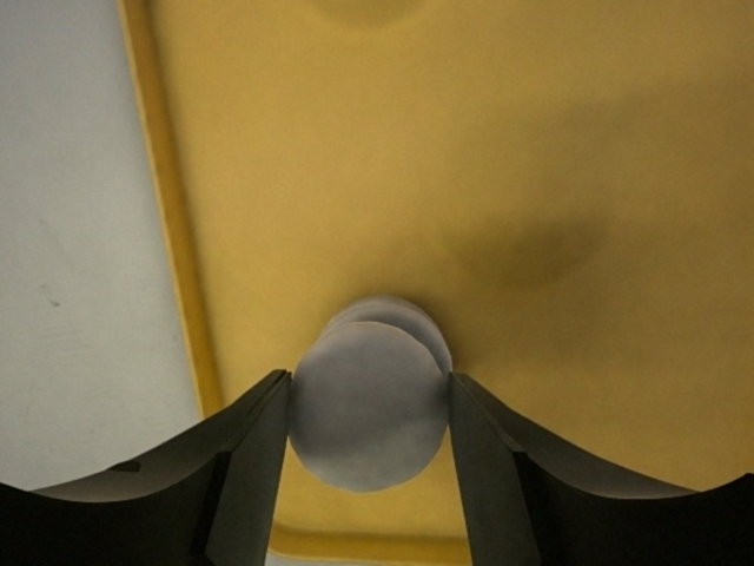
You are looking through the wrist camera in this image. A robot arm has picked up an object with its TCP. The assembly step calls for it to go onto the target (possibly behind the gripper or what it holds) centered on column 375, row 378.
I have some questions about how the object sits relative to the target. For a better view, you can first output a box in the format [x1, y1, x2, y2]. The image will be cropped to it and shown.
[230, 220, 530, 520]
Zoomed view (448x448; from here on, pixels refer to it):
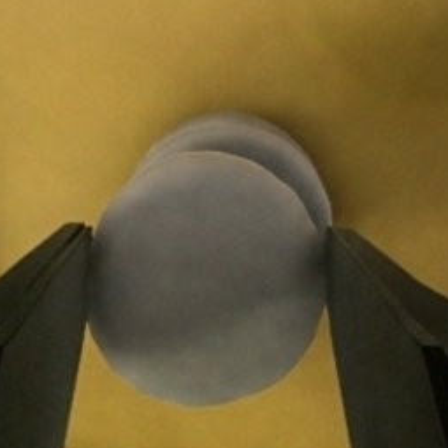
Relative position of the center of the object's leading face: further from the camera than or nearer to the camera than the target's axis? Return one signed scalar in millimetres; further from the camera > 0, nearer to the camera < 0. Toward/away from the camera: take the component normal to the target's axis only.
0
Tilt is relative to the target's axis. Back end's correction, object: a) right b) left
b
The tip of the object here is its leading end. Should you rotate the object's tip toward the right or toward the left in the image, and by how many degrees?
Toward the right, 8°
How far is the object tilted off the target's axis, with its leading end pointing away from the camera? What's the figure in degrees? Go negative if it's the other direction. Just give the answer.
16
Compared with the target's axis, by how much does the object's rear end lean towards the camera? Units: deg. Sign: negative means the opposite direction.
16
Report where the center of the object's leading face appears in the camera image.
[204, 274]
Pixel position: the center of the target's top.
[218, 236]
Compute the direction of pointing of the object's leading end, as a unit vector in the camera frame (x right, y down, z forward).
[-0.06, -0.03, 1.00]
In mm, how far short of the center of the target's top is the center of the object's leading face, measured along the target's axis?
20 mm
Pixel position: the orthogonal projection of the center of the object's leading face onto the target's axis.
[204, 275]
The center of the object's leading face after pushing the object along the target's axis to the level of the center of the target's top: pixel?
[218, 234]
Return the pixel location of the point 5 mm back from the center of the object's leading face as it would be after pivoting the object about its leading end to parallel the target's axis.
[200, 285]
